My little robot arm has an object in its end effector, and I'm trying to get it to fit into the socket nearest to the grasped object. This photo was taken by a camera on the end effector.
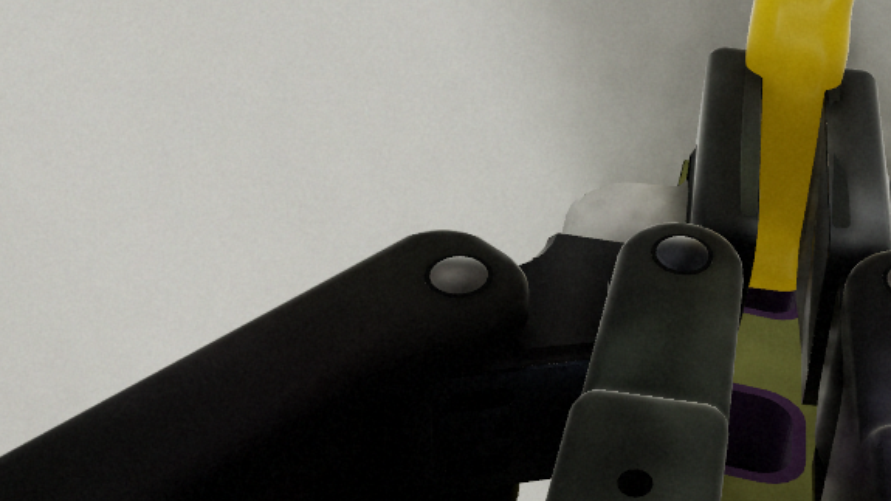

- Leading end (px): (766, 272)
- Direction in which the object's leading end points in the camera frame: [-0.08, 0.86, 0.50]
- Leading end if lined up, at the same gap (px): (765, 284)
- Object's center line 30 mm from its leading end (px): (793, 71)
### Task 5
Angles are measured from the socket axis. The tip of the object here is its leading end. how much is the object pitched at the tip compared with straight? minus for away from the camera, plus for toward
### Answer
-9°
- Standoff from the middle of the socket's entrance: 22.1 mm
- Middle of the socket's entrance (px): (729, 425)
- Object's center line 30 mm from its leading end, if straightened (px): (820, 61)
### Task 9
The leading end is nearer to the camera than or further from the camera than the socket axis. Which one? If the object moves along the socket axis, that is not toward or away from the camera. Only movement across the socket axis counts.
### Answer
Further
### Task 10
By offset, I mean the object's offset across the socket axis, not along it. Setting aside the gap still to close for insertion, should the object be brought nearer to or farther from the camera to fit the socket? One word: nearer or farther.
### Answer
nearer
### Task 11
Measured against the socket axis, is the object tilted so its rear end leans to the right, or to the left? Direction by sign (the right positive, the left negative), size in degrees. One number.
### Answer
-5
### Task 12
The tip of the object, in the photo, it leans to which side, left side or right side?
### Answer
right
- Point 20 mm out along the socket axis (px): (761, 298)
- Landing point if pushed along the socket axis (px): (731, 411)
